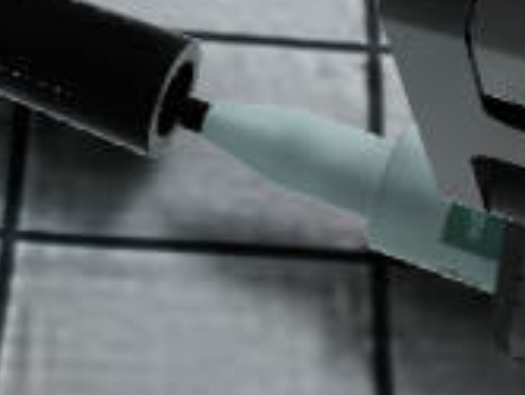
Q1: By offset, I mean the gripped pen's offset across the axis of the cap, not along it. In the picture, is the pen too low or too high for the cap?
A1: It's too low in the picture.
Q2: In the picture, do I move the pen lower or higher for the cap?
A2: Move it higher in the picture.
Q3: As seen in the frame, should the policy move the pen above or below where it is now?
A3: Above
